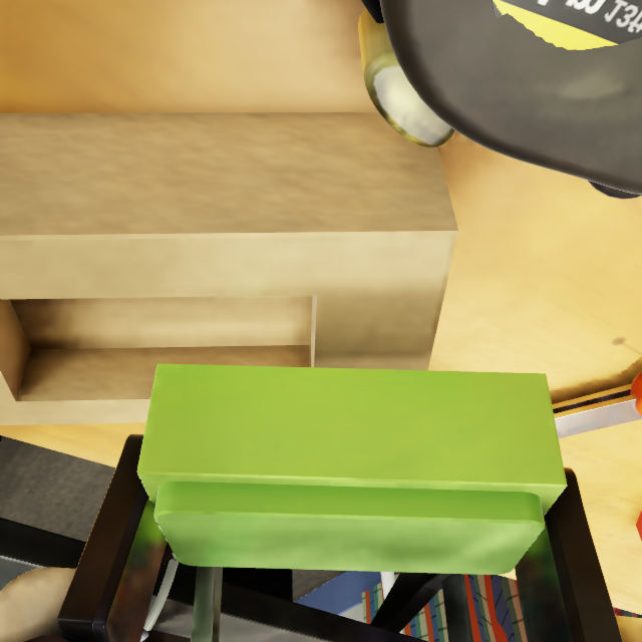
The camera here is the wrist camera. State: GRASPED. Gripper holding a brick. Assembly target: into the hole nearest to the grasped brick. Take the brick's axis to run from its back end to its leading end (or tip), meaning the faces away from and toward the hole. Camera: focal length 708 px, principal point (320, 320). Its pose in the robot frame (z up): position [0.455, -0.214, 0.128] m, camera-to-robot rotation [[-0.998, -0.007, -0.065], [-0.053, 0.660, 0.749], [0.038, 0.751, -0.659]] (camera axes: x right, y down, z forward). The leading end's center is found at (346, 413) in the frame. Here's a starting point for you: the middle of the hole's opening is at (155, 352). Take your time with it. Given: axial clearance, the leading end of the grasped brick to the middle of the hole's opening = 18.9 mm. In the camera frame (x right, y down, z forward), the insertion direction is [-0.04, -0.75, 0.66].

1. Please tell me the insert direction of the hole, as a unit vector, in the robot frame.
[0.00, 0.00, -1.00]
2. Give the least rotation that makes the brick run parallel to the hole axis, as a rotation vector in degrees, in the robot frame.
[6, -4, 0]
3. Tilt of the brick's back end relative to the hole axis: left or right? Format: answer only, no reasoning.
Left
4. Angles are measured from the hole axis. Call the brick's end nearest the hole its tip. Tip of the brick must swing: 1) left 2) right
1
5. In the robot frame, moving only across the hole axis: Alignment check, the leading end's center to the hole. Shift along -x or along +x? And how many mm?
37.1 mm +x
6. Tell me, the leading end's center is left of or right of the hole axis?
Right
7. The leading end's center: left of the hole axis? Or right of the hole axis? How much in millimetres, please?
36.8 mm right
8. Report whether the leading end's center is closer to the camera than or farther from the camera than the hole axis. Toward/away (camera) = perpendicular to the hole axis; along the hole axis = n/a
Closer
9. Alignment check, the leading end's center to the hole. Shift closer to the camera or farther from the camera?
Farther
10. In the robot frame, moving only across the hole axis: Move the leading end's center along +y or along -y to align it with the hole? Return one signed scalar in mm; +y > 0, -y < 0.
6.1
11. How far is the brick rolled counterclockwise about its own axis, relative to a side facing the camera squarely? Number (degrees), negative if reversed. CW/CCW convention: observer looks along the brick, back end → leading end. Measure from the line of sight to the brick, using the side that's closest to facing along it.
-2
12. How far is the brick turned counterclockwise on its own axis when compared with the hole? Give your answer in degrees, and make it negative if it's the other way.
1
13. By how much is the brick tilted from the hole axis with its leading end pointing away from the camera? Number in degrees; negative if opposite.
-6
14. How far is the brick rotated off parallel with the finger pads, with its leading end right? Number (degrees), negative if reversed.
-3
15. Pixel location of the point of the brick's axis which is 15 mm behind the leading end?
(345, 492)
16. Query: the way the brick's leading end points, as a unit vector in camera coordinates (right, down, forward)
[0.03, -0.81, 0.58]
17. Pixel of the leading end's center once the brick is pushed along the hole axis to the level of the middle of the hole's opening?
(340, 333)
